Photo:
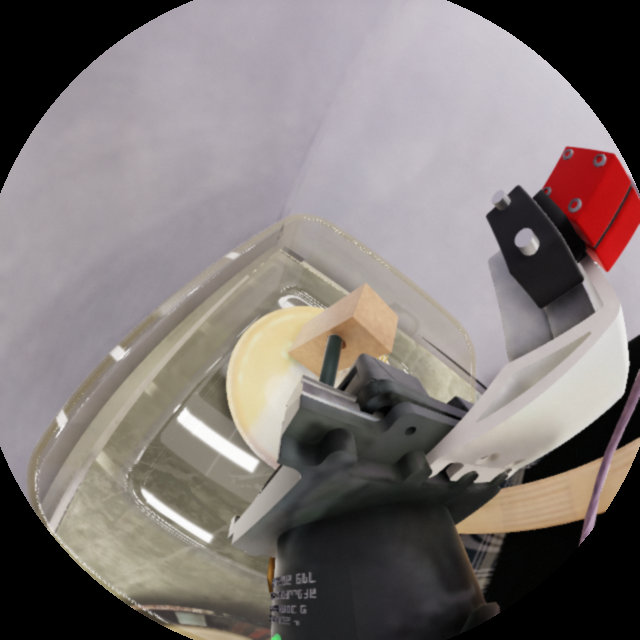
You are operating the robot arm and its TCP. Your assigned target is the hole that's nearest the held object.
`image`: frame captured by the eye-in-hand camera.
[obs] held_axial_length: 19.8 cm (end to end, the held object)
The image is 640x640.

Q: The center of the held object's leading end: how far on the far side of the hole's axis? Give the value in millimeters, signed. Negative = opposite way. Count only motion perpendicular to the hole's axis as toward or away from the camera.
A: -9.8

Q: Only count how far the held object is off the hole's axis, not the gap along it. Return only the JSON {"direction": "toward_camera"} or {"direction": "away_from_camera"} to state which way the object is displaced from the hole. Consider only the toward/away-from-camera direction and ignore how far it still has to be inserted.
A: {"direction": "toward_camera"}

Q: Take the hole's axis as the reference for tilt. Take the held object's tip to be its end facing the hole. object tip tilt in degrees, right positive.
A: -9.4

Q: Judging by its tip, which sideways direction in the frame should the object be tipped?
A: Right

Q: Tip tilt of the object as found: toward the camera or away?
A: As found, the tip is tilted 3.7° away from the camera.
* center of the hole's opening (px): [336, 342]
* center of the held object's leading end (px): [335, 336]
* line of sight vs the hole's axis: 52.8 deg
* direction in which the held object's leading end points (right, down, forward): [0.19, -0.69, 0.70]
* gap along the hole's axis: 2.3 mm
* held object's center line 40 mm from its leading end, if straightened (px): [318, 375]
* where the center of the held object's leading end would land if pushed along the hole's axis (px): [336, 335]
